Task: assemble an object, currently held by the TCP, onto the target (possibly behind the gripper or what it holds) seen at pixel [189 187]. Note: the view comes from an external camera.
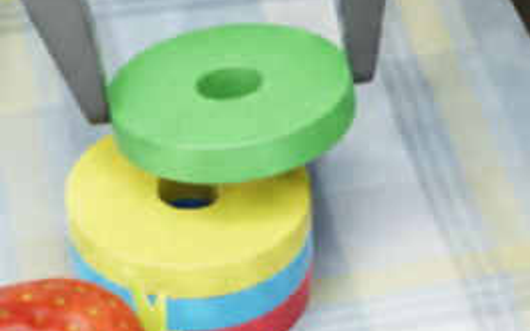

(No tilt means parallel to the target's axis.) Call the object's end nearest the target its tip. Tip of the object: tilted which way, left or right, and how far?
7° to the right
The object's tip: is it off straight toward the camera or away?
Toward, by 7°.
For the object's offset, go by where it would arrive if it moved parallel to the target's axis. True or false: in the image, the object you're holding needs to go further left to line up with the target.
True
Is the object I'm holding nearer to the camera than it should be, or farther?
It's farther than it should be.
